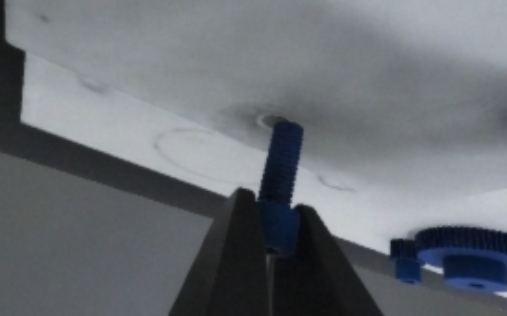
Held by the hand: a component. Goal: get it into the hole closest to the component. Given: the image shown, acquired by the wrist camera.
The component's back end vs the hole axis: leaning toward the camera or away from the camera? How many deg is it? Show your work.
If it were straight, the component would be seen about 64° from end-on
It's seen about 64° from end-on
Its back end leans 64 - 64 = 0°
Final answer: 0 degrees
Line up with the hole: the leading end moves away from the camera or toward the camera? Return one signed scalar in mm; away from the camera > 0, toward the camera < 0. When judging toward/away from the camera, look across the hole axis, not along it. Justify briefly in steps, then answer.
Leading end at (289, 128), hole at (276, 123)
Gap along the axis ≈ 7.1 mm
Pushed straight in, it lands at (294, 105)
Its miss has a component of 21.5 px toward the camera
Scale that way ≈ 1.65 px/mm
Offset = 21.5 / 1.65 = 13.0 mm
Final answer: +13.0
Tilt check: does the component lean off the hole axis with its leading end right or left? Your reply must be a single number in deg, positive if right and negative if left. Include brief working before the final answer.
Leading end at (289, 128)
20 mm back along its center line: (272, 210)
If it were straight, that would be at (272, 209)
The difference has a component of 0.4 px right
At about 4.43 px/mm, that's 0.4 / 4.43 = 0.1 mm
Its back end leans asin(0.1 / 20) = 0° that way
Final answer: 0
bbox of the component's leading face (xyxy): [274, 120, 304, 135]
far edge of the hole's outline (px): (275, 129)
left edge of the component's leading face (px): (273, 125)
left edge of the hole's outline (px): (261, 119)
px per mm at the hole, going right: 3.3
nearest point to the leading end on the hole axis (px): (271, 145)
